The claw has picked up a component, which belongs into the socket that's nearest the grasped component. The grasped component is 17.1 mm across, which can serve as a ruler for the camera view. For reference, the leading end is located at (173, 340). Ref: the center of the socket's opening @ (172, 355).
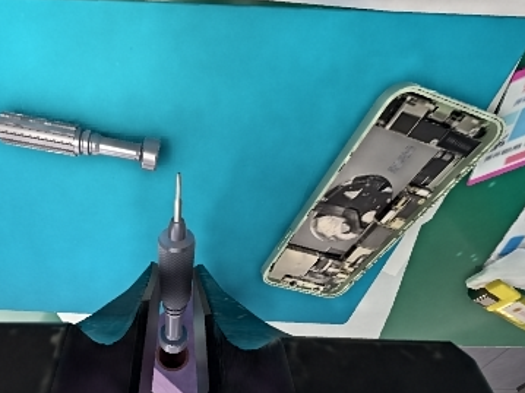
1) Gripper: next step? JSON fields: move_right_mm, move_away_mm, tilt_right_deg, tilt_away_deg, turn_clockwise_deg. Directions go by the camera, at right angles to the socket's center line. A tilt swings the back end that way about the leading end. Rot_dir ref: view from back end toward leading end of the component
{"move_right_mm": -0.1, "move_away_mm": 0.3, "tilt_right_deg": 1, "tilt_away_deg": 2, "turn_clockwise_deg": 0}
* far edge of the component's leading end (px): (174, 328)
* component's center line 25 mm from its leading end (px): (174, 317)
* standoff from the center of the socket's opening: 17.4 mm
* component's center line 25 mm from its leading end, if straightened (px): (174, 315)
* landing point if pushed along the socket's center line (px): (172, 355)
